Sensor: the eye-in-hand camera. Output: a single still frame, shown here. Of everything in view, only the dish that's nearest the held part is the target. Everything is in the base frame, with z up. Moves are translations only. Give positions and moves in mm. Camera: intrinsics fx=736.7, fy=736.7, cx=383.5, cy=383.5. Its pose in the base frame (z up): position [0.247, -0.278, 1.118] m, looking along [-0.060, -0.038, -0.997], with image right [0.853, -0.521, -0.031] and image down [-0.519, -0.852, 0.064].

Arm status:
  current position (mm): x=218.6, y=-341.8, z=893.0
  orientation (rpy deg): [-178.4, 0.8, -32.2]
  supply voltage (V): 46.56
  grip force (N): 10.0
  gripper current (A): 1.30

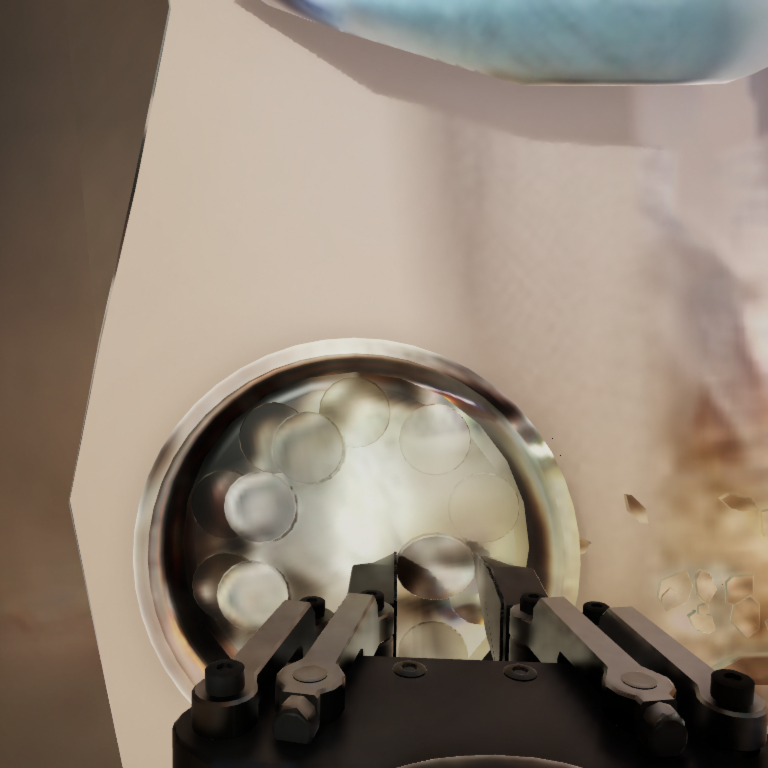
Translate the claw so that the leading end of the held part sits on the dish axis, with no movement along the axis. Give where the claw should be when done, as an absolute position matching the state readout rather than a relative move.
x=194.3, y=-331.6, z=893.0
